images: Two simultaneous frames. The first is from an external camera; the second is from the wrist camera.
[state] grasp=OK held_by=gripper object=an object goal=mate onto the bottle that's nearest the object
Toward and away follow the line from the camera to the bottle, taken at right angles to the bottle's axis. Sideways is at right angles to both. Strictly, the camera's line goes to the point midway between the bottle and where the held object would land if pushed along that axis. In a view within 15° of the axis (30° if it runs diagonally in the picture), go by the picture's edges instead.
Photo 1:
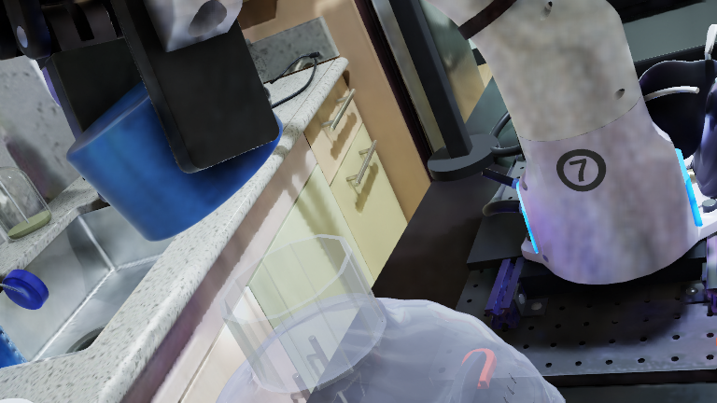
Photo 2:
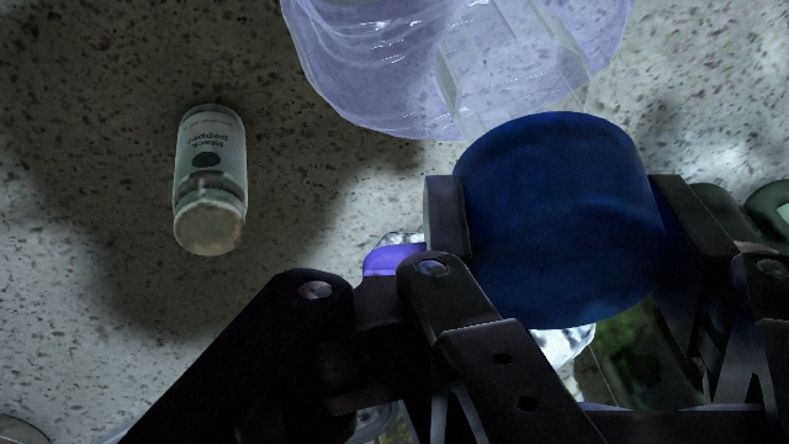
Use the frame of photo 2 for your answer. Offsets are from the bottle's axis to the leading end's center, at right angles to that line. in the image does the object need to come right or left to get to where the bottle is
right
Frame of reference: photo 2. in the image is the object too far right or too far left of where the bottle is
too far left
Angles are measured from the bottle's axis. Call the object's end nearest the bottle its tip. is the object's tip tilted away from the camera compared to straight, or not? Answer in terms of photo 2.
no
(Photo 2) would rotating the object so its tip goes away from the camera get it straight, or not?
yes
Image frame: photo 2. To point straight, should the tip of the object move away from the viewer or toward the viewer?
away
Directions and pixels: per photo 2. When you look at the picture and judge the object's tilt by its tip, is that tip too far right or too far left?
The tip is too far right.
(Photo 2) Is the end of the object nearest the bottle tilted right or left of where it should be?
right
